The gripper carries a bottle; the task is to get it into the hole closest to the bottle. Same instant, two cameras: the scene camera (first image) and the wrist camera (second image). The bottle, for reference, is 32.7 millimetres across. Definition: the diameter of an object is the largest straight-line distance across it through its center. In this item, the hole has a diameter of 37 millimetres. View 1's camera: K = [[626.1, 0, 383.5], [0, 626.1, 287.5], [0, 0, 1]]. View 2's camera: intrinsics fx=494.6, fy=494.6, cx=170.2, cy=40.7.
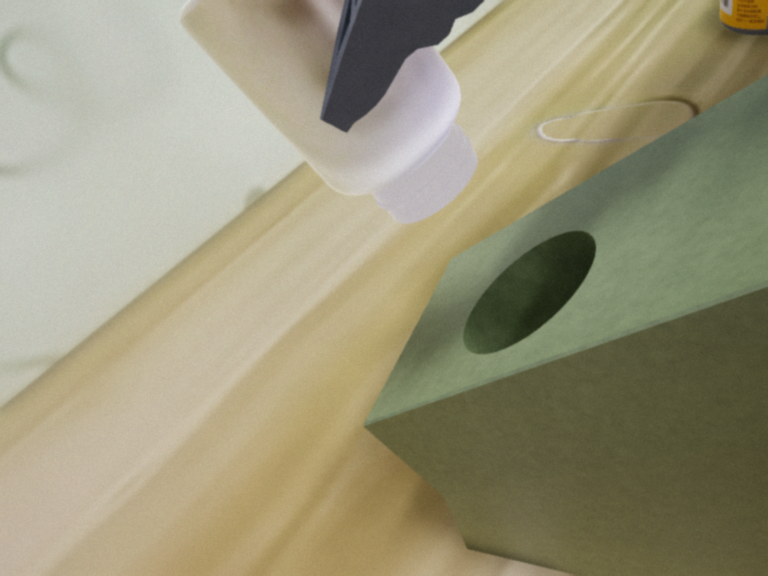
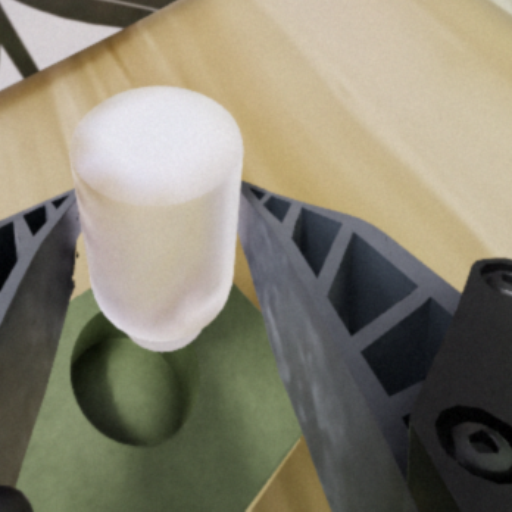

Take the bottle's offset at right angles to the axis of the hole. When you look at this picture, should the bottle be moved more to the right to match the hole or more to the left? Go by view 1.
left

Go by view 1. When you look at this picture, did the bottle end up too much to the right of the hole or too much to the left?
right
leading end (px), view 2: [163, 305]
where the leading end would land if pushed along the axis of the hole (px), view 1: [529, 285]
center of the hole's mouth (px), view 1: [525, 290]

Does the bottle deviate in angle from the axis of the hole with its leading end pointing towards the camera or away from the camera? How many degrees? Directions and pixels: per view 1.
15° away

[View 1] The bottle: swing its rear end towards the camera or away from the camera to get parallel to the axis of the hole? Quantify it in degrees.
15° away
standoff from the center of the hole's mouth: 31.7 mm
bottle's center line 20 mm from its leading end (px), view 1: [375, 113]
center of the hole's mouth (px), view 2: [136, 366]
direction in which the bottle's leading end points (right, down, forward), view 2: [0.02, 0.85, 0.52]
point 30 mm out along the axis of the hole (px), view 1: [434, 196]
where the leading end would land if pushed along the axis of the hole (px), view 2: [136, 372]
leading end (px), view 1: [433, 185]
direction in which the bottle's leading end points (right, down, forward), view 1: [0.61, 0.63, 0.49]
